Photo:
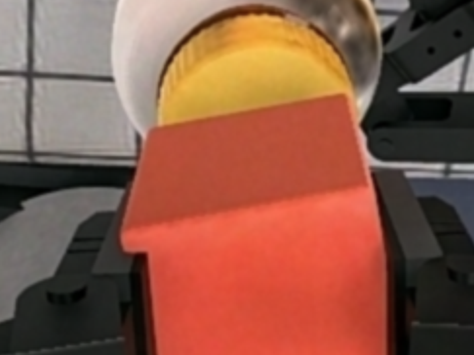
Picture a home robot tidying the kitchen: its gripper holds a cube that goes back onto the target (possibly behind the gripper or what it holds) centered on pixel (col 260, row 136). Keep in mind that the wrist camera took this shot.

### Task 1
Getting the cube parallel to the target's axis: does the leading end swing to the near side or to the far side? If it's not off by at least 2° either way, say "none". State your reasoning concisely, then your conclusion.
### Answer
If it were straight, the cube would be seen about 30° from end-on
It's seen about 29° from end-on
Its back end leans 30 - 29 = 1° to the near side, so its leading end points to the far side
So: none

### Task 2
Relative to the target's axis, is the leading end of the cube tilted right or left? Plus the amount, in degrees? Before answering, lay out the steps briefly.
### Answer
Leading end at (266, 198)
30 mm back along its center line: (268, 298)
If it were straight, that would be at (281, 300)
The difference has a component of 11.6 px left
At about 6.87 px/mm, that's 11.6 / 6.87 = 1.7 mm
Its back end leans asin(1.7 / 30) = 3° that way, so its leading end points right
So: right, 3°

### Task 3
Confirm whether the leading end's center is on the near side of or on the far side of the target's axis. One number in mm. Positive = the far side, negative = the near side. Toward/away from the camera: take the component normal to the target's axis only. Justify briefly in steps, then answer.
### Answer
Leading end at (266, 198), target at (260, 136)
Gap along the axis ≈ 14.2 mm
Pushed straight on, it lands at (261, 161)
Its miss has a component of 24.5 px to the far side
Scale that way ≈ 4.72 px/mm
Offset = 24.5 / 4.72 = 5.2 mm
So: 5.2

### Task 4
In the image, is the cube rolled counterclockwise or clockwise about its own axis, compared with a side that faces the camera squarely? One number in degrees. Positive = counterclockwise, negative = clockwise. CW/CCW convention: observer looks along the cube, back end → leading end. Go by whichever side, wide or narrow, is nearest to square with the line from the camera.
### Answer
9
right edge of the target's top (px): (358, 122)
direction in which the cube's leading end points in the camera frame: [-0.05, -0.33, 0.94]
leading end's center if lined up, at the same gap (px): (266, 172)
